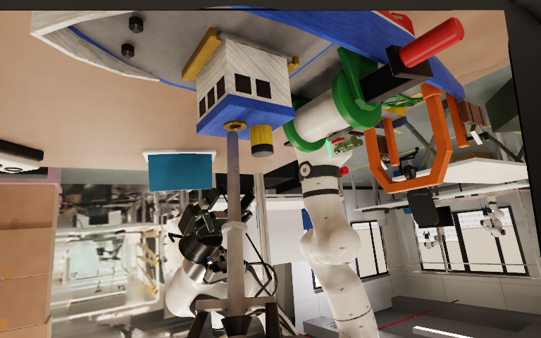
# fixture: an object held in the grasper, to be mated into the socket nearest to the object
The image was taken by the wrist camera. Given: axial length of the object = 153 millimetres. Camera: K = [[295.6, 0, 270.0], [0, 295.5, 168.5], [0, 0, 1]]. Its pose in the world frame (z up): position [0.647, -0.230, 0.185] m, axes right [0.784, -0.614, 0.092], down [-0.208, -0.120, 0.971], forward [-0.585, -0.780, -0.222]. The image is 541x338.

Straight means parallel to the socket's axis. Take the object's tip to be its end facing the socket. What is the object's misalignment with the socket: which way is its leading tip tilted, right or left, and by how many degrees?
Right, 2 degrees
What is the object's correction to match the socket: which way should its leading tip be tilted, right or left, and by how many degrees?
Left, 2 degrees
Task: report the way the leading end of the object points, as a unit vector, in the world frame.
[-0.22, -0.28, -0.93]
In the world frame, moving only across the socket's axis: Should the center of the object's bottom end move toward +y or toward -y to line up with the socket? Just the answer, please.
-y
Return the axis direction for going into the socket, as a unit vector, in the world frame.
[0.00, 0.00, -1.00]
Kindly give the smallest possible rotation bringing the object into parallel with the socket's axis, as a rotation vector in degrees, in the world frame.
[16, -13, 0]
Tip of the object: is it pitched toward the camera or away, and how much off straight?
Away, 21°
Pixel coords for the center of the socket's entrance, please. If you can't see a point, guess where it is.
[235, 127]
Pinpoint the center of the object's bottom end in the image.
[232, 132]
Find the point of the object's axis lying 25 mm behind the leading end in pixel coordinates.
[233, 160]
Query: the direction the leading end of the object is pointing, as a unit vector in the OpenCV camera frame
[-0.09, -0.83, 0.56]
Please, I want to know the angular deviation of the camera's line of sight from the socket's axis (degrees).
69
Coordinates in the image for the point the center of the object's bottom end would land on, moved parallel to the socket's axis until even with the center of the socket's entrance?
[232, 127]
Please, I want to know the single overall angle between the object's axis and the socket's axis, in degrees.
21
